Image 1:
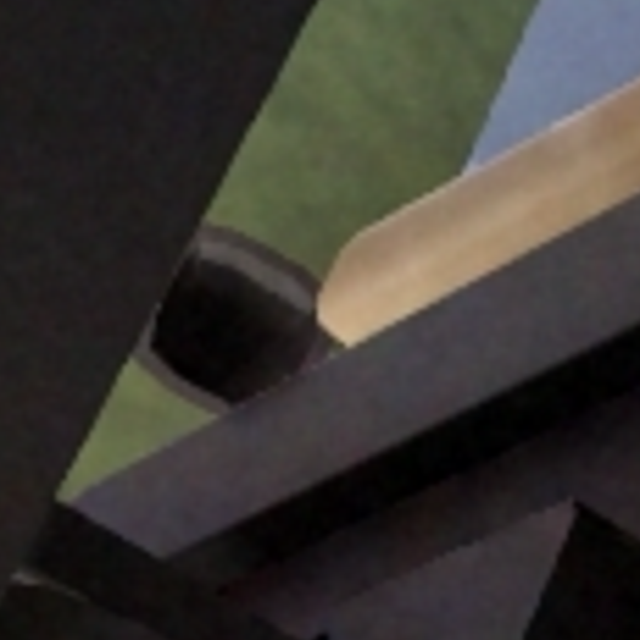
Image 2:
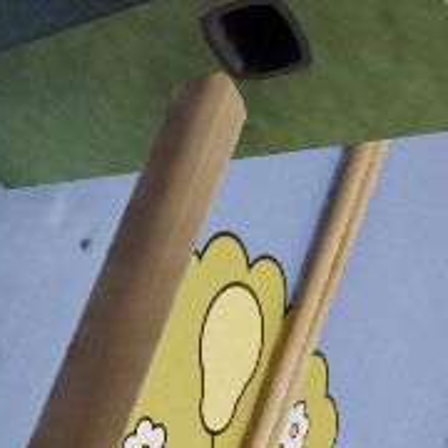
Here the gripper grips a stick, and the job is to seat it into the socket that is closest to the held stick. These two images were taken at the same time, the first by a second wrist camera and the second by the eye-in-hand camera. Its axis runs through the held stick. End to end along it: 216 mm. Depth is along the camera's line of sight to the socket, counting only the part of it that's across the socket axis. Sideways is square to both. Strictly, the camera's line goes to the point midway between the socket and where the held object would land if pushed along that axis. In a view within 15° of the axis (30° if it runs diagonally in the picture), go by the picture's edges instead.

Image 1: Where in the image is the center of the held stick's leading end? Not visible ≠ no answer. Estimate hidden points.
(369, 305)
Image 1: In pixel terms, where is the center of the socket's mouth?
(236, 326)
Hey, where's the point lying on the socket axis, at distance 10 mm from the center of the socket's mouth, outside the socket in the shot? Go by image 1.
(317, 261)
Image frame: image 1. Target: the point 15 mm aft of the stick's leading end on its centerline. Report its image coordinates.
(510, 230)
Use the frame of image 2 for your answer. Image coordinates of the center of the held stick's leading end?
(213, 94)
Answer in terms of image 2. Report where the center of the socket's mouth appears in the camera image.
(255, 41)
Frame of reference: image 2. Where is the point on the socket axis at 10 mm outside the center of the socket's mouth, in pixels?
(223, 120)
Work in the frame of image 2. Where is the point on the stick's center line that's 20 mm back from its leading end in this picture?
(148, 257)
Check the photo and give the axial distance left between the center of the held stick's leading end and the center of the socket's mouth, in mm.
10
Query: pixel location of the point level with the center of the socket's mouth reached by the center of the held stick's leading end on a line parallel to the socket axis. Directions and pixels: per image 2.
(246, 13)
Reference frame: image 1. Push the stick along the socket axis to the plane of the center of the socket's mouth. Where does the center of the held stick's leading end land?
(287, 368)
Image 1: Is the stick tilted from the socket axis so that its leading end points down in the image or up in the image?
Up
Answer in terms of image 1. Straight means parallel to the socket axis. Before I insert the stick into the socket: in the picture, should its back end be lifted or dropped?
Lifted
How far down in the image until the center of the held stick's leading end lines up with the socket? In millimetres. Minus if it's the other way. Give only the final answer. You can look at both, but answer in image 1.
-4
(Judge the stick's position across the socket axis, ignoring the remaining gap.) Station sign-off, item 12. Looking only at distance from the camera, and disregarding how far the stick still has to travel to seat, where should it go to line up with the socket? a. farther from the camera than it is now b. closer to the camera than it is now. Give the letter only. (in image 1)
b
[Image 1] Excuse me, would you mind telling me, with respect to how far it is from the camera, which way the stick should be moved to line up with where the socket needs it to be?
Nearer the camera
